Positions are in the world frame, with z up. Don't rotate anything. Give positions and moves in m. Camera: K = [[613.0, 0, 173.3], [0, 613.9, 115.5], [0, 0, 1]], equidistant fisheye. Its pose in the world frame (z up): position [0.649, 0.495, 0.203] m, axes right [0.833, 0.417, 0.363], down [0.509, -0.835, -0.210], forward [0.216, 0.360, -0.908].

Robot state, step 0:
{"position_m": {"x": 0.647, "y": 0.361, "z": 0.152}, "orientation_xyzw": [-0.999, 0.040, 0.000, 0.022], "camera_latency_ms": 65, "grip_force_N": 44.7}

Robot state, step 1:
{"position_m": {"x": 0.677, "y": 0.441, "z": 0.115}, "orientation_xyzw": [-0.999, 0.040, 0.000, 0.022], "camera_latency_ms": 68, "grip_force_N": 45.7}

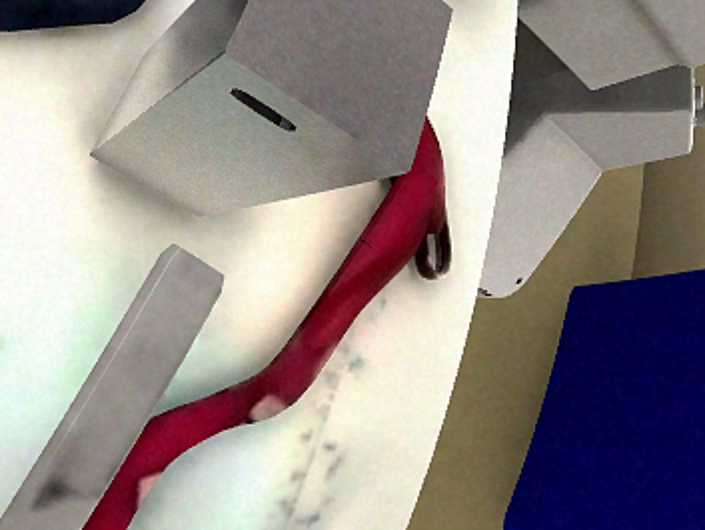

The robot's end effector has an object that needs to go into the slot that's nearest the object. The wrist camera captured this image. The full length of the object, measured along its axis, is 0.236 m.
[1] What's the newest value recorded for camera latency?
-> 68 ms
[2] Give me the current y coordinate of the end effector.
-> 0.441 m
